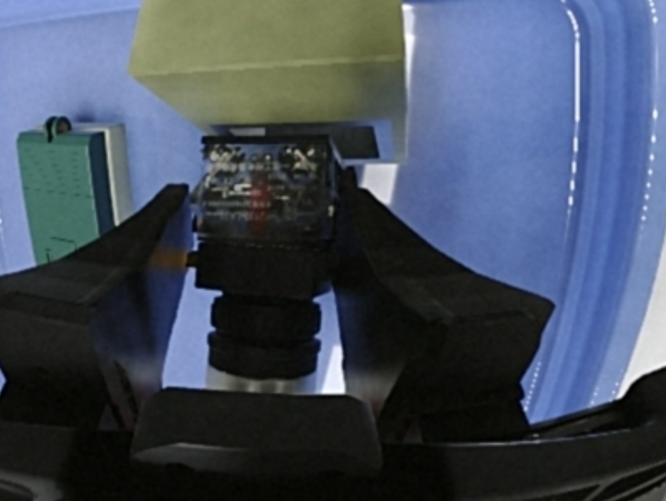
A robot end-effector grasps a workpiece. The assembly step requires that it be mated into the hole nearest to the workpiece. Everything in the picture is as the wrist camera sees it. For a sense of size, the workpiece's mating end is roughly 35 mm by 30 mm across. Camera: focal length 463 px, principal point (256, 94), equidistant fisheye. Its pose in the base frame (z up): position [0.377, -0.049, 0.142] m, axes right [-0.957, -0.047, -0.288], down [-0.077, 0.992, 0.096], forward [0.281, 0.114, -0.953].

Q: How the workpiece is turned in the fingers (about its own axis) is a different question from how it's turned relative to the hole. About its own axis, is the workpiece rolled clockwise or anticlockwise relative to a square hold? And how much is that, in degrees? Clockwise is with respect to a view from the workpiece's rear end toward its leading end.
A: Anticlockwise, 15°
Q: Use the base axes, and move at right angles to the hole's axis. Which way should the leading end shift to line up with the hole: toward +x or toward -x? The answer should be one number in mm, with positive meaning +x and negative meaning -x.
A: -9
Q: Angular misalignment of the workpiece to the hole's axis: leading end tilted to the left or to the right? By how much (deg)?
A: 0°
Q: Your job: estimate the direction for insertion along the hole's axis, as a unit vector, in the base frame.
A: [0.10, -0.88, -0.46]
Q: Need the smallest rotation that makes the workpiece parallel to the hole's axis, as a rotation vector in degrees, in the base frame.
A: [1, 0, 0]
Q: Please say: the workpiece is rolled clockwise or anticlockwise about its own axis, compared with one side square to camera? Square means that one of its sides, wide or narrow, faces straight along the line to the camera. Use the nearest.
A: Anticlockwise
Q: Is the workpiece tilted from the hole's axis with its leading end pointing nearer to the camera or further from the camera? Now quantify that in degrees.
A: Nearer, 1°
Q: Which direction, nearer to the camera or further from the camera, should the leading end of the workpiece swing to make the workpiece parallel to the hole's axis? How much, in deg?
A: Further, 1°
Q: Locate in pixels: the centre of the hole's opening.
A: (310, 145)
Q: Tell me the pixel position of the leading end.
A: (277, 149)
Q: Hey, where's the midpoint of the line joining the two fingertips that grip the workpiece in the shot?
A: (270, 210)
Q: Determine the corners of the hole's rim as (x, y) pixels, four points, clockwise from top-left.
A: (227, 128), (373, 125), (380, 158), (263, 159)
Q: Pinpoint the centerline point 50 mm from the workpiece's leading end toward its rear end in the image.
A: (265, 331)
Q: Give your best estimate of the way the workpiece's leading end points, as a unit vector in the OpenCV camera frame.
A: [0.07, -0.94, 0.35]
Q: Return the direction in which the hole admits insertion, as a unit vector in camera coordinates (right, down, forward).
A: [0.08, -0.93, 0.37]
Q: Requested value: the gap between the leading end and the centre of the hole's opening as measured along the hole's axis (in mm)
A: 2 mm
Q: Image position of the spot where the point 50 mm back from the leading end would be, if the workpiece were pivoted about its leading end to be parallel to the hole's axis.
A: (263, 332)
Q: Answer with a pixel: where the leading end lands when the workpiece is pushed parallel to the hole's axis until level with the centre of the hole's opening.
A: (278, 143)
